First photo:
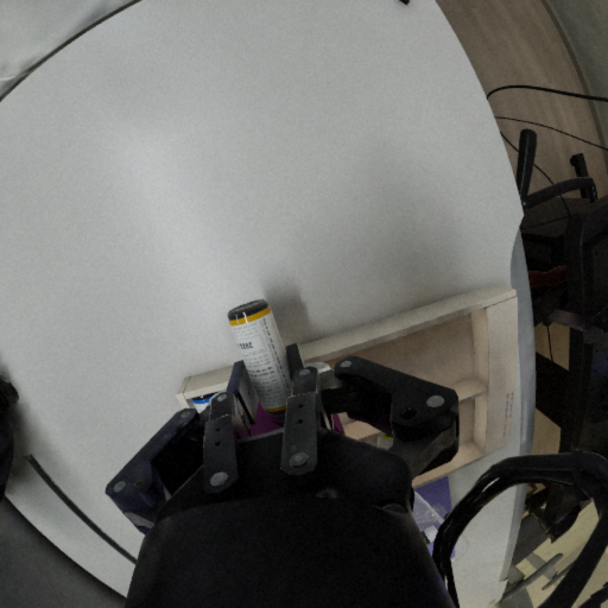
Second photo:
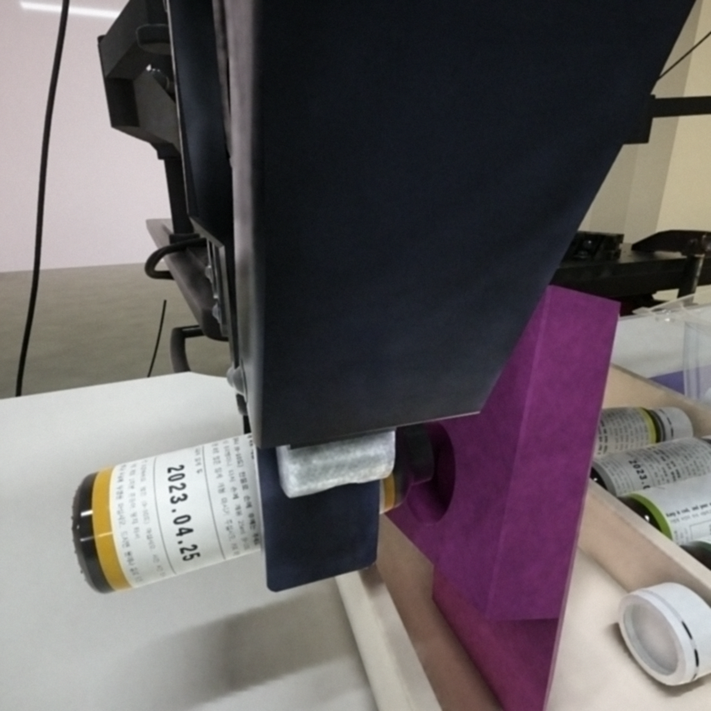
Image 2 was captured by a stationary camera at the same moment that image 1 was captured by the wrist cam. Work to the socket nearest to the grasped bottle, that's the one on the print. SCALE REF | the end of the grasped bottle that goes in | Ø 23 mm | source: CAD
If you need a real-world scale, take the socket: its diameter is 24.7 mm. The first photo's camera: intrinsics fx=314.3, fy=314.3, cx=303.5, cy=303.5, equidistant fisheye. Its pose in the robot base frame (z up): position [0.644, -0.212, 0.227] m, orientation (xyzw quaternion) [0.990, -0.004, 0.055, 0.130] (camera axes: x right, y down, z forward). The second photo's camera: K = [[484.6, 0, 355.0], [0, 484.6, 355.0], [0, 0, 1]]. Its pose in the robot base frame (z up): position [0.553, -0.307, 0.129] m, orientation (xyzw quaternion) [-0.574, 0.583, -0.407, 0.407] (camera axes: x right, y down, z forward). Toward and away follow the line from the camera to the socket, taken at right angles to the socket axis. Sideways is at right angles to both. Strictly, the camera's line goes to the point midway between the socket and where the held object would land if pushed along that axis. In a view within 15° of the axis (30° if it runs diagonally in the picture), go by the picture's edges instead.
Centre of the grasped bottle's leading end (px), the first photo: [287, 415]
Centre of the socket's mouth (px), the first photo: [290, 411]
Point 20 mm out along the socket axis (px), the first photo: [281, 390]
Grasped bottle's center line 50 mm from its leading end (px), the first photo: [258, 339]
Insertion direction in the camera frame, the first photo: [0.23, 0.82, 0.52]
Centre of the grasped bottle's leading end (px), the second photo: [418, 445]
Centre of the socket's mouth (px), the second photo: [427, 471]
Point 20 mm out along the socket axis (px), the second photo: [349, 465]
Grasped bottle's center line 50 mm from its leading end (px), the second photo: [195, 505]
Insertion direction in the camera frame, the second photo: [0.93, 0.15, 0.34]
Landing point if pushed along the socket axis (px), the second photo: [438, 447]
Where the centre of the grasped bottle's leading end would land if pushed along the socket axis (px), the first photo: [289, 420]
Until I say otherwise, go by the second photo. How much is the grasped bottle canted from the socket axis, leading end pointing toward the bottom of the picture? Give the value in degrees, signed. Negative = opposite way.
-19
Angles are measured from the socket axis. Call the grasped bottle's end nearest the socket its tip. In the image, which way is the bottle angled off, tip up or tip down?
Tip up
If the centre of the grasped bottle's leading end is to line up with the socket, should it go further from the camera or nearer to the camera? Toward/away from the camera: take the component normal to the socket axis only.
Further
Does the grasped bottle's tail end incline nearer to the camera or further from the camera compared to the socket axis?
Further
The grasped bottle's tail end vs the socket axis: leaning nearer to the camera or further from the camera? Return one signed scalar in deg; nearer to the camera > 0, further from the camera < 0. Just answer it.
-9
